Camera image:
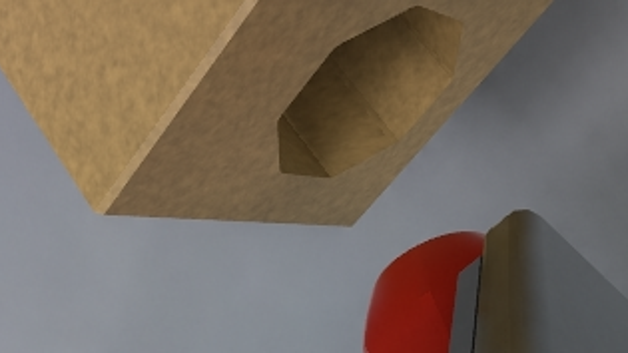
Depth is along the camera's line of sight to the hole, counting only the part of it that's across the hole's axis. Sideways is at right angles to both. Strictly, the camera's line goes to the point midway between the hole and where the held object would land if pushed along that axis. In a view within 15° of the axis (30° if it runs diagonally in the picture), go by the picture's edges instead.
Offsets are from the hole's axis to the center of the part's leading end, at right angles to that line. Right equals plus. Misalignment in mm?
-5 mm
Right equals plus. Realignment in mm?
5 mm
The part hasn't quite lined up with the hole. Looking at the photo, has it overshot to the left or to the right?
It has overshot to the left.
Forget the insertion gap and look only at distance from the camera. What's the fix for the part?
Move it toward the camera.
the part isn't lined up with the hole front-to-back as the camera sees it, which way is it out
back, away from the camera
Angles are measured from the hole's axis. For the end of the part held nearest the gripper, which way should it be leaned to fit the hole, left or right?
right
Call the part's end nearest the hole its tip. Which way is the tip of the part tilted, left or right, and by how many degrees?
Right, 11 degrees
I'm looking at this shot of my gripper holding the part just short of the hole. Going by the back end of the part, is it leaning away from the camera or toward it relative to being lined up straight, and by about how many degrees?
Toward the camera, 10°
